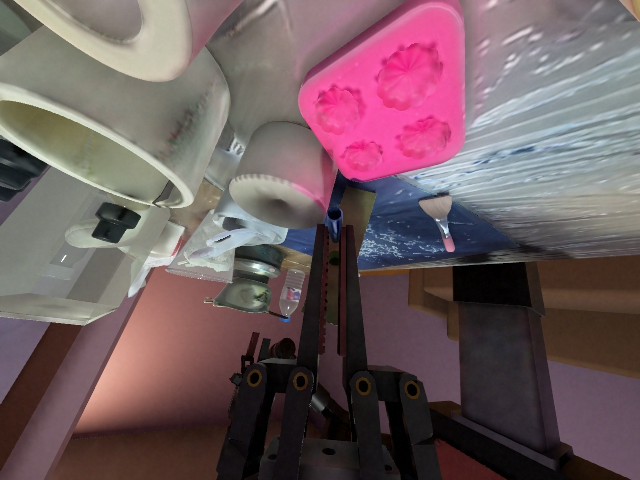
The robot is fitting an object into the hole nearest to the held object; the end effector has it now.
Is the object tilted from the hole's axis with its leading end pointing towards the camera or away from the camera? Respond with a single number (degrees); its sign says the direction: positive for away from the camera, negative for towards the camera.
2
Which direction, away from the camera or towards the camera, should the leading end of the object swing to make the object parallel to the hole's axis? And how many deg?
Towards, 2 degrees
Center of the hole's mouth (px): (335, 258)
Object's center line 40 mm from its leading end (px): (334, 213)
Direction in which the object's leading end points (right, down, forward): [0.09, 0.33, 0.94]
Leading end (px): (335, 239)
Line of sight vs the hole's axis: 16 degrees
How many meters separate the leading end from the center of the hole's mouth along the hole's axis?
Can't tell exactly from this far: about 0.0250 to 0.0440 m. A closer look would help.
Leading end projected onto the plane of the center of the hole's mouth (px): (334, 253)
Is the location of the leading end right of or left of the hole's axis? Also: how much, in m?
Left, 0.0005 m
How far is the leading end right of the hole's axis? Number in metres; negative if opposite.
-0.0005
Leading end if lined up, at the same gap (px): (336, 245)
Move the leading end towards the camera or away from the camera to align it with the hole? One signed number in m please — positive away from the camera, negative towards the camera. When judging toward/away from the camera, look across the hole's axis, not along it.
-0.0044
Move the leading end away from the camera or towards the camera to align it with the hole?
Towards
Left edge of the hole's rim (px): (327, 257)
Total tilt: 2 degrees
